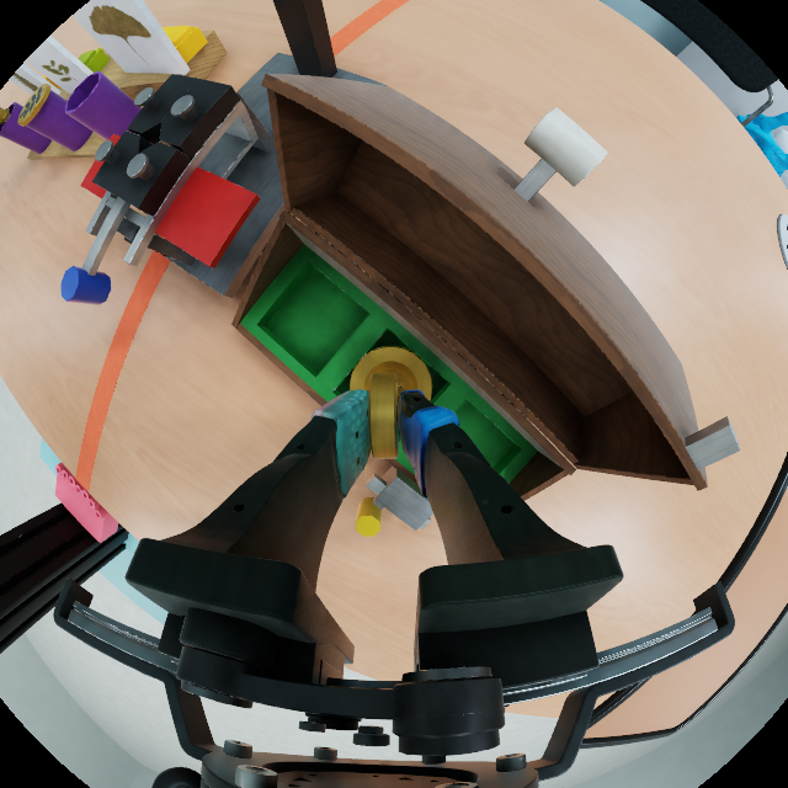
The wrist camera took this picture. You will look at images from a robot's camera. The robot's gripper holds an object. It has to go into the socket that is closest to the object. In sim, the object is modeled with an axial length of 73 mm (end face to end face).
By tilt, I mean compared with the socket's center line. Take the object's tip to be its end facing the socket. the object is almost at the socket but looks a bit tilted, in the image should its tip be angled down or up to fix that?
its tip should be angled down.
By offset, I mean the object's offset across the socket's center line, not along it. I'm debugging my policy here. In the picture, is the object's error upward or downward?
Upward
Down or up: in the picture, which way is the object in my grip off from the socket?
up
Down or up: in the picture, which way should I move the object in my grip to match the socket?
down
